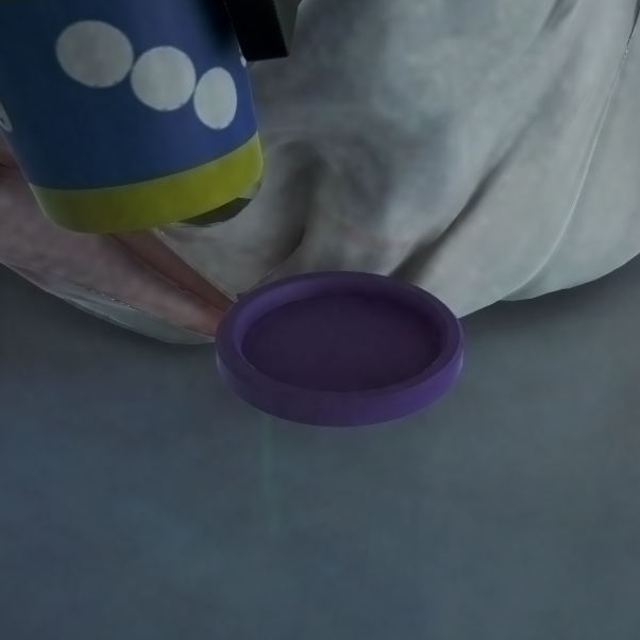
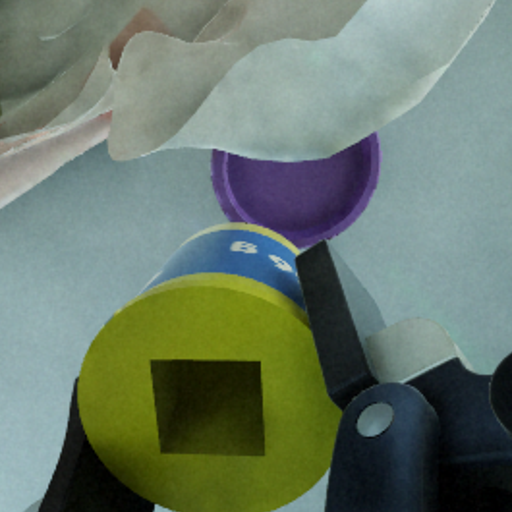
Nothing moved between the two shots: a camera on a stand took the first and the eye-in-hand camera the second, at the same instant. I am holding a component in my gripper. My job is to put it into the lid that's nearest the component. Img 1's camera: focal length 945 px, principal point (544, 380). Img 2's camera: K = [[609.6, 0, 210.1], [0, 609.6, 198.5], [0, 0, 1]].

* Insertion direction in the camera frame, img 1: [-0.13, 0.80, 0.58]
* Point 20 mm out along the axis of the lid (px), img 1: (343, 245)
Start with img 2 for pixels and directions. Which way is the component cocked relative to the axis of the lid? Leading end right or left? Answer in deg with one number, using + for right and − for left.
+12
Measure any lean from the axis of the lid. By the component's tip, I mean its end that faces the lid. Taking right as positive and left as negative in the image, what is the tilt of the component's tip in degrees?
12°
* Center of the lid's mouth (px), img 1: (343, 329)
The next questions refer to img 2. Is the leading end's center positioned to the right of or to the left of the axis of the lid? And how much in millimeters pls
21 mm left
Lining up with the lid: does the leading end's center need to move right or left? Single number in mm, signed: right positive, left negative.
+21
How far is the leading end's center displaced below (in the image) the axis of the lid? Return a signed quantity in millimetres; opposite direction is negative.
+25
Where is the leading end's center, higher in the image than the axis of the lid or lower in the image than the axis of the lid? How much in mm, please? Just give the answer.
25 mm lower
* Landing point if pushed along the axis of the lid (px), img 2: (224, 250)
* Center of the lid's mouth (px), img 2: (297, 166)
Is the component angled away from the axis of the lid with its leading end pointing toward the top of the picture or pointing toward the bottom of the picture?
Up
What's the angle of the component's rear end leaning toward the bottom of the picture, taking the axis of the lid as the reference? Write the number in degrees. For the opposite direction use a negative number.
+5
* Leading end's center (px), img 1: (158, 190)
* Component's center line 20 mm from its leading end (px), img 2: (230, 335)
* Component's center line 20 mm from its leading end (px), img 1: (120, 78)
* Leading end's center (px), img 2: (238, 293)
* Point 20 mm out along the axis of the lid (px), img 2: (315, 180)
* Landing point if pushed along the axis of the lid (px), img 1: (175, 339)
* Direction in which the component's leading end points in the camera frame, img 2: [0.13, -0.32, 0.94]
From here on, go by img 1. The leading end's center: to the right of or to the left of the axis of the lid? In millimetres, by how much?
33 mm left
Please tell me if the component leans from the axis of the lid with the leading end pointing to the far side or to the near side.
Near side
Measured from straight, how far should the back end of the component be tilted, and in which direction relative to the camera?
6°, toward the camera
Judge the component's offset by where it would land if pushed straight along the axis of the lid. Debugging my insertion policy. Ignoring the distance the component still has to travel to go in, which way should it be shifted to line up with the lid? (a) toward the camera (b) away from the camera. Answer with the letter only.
b
